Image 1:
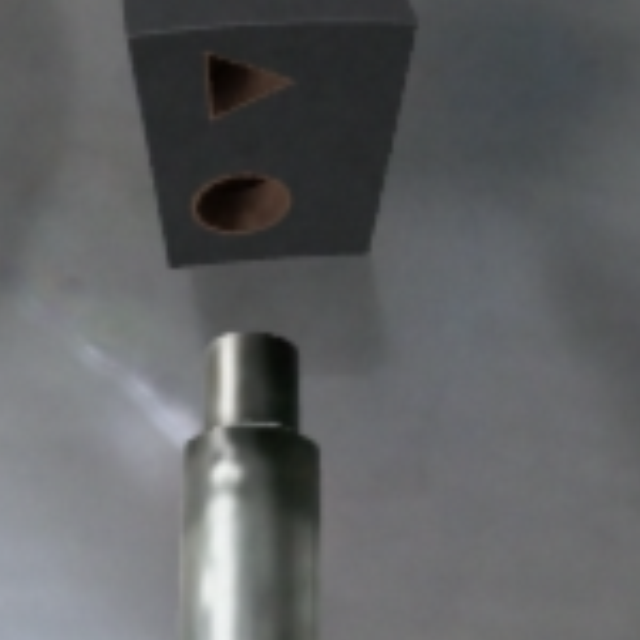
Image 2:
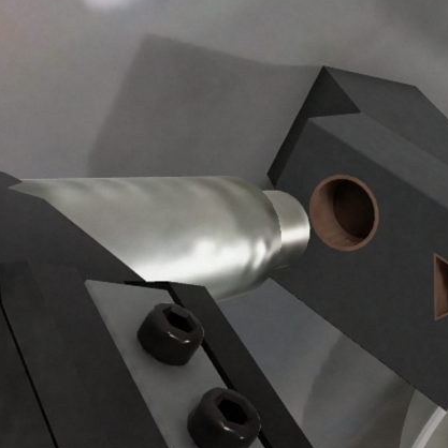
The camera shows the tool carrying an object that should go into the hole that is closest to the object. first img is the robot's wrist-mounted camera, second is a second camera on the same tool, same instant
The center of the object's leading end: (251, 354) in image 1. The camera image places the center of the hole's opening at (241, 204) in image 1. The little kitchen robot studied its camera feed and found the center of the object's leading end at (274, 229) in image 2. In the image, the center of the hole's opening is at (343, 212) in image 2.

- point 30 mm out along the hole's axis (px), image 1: (261, 328)
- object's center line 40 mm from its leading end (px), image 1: (250, 571)
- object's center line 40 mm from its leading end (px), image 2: (162, 245)
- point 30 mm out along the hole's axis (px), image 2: (283, 233)
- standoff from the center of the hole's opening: 0.035 m
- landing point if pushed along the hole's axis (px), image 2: (346, 205)
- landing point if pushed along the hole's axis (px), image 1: (229, 206)

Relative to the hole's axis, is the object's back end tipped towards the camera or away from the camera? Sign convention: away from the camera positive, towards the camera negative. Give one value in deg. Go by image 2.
-5.0

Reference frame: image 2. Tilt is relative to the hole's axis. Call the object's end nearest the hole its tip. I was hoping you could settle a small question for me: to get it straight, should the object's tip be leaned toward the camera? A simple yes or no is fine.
Yes

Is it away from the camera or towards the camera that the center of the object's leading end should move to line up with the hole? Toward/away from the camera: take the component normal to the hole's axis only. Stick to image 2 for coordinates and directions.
away

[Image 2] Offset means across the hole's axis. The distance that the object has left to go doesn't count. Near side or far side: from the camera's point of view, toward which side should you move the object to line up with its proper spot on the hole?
Far side

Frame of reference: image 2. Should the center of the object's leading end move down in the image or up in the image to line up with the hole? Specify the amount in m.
down, 0.001 m

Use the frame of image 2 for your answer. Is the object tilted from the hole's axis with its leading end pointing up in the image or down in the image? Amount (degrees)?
down, 4.6°

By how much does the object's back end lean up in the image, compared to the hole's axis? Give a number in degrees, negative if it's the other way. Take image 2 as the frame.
4.6
